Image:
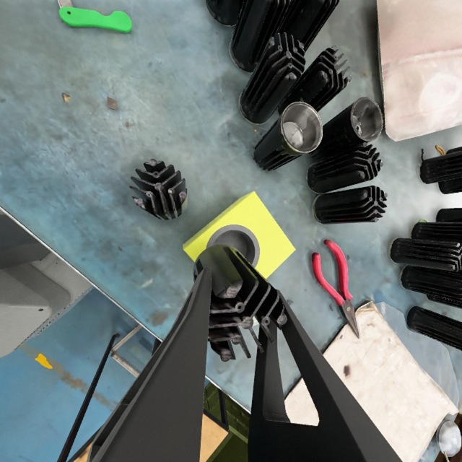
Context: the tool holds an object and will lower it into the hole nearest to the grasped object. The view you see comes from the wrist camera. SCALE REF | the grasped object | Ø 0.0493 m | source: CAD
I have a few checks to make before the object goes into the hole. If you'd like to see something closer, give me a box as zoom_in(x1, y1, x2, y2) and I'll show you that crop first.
zoom_in(110, 220, 270, 380)
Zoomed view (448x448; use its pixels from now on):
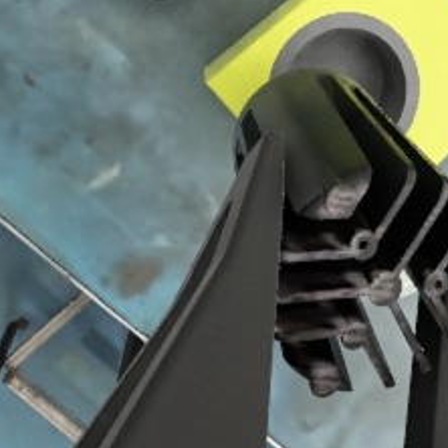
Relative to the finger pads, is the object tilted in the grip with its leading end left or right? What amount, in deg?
0°
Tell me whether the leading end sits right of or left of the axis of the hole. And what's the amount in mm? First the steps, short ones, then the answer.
Leading end at (308, 141), hole at (347, 92)
Gap along the axis ≈ 25.8 mm
Pushed straight in, it lands at (293, 124)
Its miss has a component of 53.5 px left
Scale that way ≈ 2.52 px/mm
Offset = 53.5 / 2.52 = 21.2 mm
=> Left, 21.2 mm
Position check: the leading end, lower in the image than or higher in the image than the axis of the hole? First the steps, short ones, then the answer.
Leading end at (308, 141), hole at (347, 92)
Gap along the axis ≈ 25.8 mm
Pushed straight in, it lands at (293, 124)
Its miss has a component of 29.6 px down in the image
Scale that way ≈ 2.59 px/mm
Offset = 29.6 / 2.59 = 11.4 mm
=> Lower
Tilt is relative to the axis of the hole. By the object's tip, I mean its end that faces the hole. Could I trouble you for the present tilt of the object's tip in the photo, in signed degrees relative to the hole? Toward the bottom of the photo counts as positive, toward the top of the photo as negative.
-6°
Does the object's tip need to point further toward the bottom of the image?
Yes
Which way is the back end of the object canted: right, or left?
It's canted left.
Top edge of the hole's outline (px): (347, 27)
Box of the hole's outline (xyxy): [283, 27, 406, 156]
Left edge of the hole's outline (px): (283, 95)
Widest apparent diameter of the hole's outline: 130 px
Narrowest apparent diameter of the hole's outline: 121 px
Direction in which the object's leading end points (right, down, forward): [-0.24, -0.13, 0.96]
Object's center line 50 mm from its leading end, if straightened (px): (357, 197)
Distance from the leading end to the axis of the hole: 24.1 mm
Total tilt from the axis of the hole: 6°
